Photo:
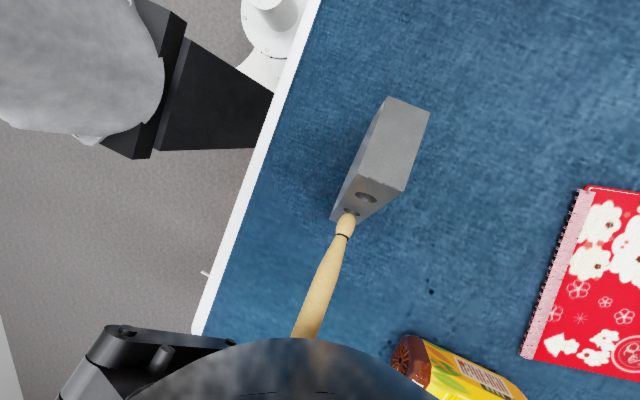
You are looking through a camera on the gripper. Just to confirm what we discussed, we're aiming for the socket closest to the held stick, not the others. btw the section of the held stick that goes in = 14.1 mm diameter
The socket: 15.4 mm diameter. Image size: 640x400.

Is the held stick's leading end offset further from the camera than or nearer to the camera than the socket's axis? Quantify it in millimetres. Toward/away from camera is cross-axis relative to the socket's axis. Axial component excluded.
Unclear from this view: somewhere between 13 mm nearer and 1 mm further. A closer look or another angle would help.
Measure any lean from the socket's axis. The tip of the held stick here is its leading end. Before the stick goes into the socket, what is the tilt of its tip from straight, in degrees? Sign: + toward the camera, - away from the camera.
-15°
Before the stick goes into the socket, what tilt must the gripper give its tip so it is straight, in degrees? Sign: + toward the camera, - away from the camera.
+15°
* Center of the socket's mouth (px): (351, 212)
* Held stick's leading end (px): (350, 214)
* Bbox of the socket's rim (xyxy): [343, 208, 360, 216]
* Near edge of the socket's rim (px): (352, 209)
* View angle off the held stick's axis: 61°
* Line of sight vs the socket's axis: 75°
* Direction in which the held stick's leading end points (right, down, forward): [0.37, -0.79, 0.49]
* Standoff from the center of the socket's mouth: 5 mm
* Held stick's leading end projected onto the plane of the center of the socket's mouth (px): (352, 209)
